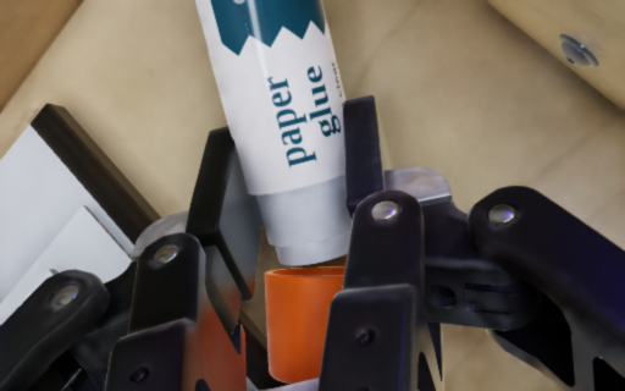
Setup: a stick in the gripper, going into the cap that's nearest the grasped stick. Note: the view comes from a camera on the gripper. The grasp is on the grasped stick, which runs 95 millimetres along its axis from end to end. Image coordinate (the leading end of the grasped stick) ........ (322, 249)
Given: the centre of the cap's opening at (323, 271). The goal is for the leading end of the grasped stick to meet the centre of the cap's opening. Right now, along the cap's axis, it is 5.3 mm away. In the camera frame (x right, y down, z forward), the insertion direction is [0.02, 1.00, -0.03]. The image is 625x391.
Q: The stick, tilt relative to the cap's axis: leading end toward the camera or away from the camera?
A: away
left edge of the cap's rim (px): (272, 272)
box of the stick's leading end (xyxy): [279, 234, 366, 265]
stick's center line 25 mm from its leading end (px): (295, 144)
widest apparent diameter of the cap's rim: 102 px
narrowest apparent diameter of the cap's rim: 8 px
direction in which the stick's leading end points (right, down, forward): [0.24, 0.95, 0.17]
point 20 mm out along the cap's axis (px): (321, 186)
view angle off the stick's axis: 75°
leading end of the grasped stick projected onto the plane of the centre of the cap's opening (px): (322, 272)
